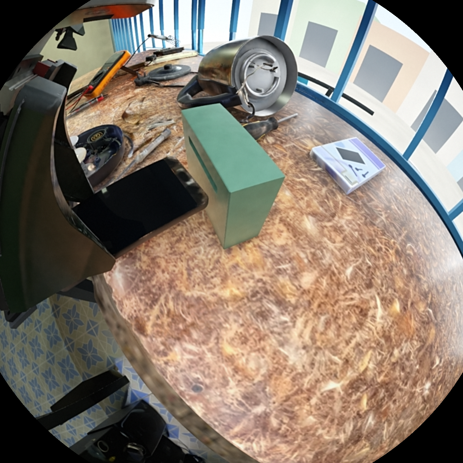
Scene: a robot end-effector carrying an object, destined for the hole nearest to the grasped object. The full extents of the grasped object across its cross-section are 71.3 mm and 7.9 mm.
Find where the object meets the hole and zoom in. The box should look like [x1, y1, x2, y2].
[70, 30, 280, 240]
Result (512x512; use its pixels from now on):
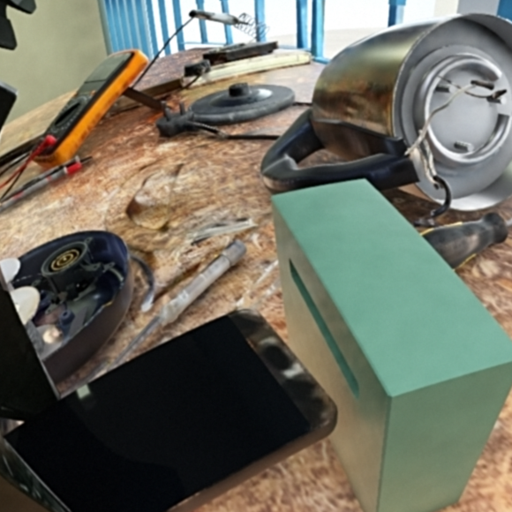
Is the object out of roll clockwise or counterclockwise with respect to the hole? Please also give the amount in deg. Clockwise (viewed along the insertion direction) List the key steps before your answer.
Across its leading end, its midline runs from (257, 313) to (341, 414)
Matched to the hole, that would run from (257, 311) to (341, 416)
So it's rolled about 1° counterclockwise
Final answer: Counterclockwise, 1 deg
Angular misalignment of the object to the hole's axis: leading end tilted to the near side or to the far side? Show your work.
If it were straight, the object would be seen about 82° from end-on
It's seen about 72° from end-on
Its rear end leans 82 - 72 = 10° to the near side, so its leading end points to the far side
Final answer: Far side
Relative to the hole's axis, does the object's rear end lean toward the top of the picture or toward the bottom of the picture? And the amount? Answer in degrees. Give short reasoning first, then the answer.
Leading end at (294, 357)
50 mm back along its center line: (169, 419)
If it were straight, that would be at (165, 403)
The difference has a component of 15.4 px toward the bottom of the picture
At about 2.81 px/mm, that's 15.4 / 2.81 = 5.5 mm
Its rear end leans asin(5.5 / 50) = 6° that way, so its leading end points toward the top of the picture
Final answer: Down, 6 deg
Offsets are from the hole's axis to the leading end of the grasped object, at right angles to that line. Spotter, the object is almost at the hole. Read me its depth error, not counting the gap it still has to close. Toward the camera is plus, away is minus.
-10.6 mm
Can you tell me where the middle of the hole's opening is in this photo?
(318, 320)
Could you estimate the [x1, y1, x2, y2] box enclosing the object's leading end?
[256, 308, 340, 418]
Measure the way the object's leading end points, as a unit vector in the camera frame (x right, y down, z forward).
[0.80, -0.49, 0.36]
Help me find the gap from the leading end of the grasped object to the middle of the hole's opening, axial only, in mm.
10.5 mm
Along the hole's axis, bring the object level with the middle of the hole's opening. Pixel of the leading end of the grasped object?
(321, 349)
